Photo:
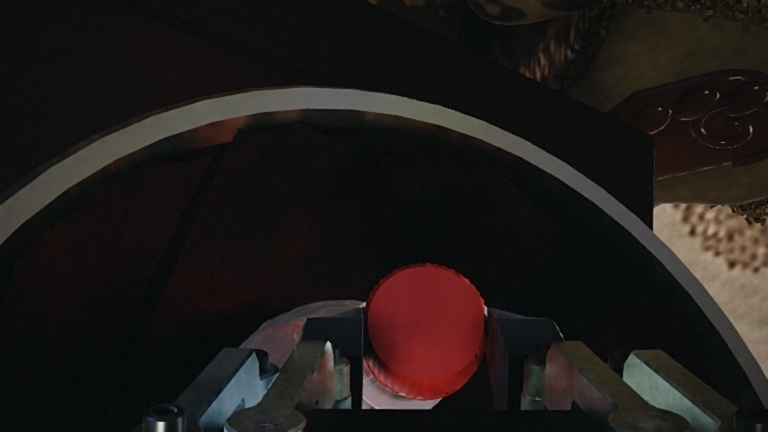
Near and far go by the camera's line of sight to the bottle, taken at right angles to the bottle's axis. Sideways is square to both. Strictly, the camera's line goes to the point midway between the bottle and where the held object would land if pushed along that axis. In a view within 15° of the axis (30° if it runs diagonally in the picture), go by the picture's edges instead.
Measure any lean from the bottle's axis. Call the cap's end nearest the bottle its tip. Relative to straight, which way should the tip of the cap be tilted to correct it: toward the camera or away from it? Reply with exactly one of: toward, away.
toward
